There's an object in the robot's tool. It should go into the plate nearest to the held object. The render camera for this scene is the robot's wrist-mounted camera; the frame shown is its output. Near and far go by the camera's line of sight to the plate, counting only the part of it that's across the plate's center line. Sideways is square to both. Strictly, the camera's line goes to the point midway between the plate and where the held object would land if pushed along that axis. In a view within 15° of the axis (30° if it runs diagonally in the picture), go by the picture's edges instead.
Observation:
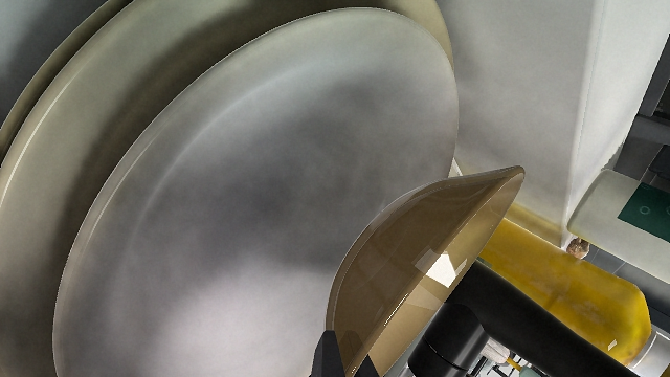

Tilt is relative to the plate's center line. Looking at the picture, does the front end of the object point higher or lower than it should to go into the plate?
higher
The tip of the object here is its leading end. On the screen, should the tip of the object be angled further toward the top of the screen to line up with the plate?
No
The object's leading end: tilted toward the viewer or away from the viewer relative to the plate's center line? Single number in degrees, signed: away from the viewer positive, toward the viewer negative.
-8.1
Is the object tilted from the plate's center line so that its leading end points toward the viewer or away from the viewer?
Toward
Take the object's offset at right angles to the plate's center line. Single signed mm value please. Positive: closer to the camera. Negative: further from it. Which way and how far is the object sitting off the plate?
-14.3
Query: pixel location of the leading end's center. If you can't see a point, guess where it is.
(373, 246)
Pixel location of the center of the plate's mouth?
(324, 253)
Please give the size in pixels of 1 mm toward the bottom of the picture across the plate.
2.4
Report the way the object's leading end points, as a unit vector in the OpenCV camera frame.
[-0.72, -0.54, 0.43]
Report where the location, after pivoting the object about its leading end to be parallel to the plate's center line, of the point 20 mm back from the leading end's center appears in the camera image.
(410, 273)
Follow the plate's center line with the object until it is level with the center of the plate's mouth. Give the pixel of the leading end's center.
(358, 234)
